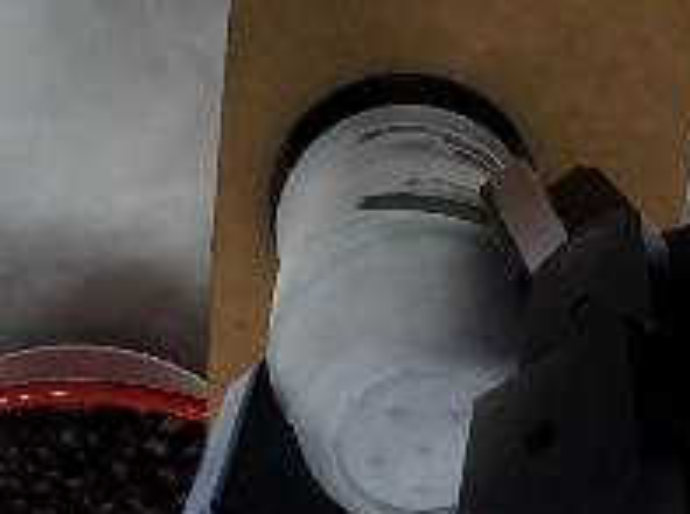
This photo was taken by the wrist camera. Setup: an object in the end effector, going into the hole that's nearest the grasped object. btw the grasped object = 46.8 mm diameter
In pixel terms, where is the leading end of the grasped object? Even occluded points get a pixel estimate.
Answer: [406, 231]
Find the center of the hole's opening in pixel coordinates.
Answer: [404, 208]
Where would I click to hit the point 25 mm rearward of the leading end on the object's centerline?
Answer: [411, 283]
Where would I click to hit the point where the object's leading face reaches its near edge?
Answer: [402, 103]
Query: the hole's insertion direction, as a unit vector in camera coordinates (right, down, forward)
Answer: [-0.06, -0.25, 0.97]
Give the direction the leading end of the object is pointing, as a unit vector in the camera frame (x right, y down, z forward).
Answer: [-0.07, -0.22, 0.97]
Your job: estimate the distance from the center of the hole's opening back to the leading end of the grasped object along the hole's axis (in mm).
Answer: 0.7
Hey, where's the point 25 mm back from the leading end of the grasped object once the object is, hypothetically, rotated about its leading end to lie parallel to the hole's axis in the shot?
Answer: [409, 286]
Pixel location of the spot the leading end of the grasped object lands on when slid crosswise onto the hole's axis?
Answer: [404, 209]
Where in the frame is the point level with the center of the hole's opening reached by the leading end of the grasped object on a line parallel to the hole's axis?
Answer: [406, 230]
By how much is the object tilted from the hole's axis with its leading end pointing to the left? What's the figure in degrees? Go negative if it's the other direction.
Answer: 1
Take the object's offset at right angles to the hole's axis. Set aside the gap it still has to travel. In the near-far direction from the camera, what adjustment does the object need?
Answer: Move it nearer the camera.
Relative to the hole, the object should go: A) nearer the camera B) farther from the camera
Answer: A
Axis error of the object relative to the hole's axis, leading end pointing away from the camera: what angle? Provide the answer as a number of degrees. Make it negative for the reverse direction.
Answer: 1
